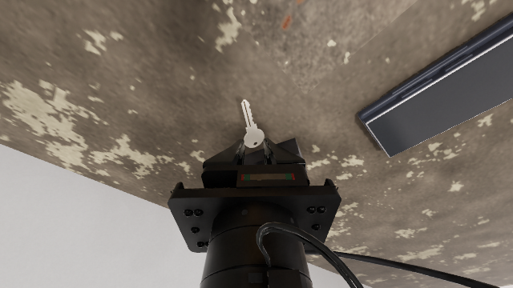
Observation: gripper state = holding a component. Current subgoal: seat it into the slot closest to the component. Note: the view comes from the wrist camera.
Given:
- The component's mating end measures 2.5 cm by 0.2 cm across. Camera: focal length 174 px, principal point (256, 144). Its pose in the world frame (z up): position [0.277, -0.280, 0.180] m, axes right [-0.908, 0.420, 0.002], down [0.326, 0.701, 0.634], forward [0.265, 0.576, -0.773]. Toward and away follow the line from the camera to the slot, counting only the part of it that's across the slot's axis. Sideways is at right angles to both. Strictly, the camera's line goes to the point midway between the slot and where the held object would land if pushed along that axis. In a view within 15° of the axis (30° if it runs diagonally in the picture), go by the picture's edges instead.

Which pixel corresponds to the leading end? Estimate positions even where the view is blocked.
(256, 146)
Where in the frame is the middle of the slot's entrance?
(260, 162)
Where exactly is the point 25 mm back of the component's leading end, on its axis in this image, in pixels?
(251, 129)
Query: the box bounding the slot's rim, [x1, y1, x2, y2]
[250, 157, 271, 167]
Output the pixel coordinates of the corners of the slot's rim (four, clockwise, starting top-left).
(250, 164), (270, 157), (271, 160), (250, 167)
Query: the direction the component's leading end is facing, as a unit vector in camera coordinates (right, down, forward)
[0.19, 0.73, 0.66]
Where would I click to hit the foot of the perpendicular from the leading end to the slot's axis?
(251, 148)
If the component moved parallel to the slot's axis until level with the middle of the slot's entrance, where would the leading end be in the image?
(264, 160)
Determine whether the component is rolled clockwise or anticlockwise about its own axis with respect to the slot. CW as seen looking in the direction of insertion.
anticlockwise
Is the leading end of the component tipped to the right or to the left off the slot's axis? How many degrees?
left, 12 deg
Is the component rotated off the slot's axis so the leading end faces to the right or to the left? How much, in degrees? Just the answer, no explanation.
left, 12 deg
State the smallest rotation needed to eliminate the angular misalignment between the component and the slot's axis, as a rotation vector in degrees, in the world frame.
[3, 0, 14]
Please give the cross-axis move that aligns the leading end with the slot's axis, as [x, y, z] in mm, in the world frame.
[6.1, 0.0, 1.2]
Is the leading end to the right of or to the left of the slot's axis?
right
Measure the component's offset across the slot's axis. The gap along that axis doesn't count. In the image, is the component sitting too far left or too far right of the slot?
Right
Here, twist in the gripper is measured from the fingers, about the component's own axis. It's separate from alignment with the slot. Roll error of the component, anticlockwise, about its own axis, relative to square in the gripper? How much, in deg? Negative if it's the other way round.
24
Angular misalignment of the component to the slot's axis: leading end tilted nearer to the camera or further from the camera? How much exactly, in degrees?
further, 8 deg
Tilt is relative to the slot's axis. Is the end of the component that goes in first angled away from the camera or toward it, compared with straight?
away
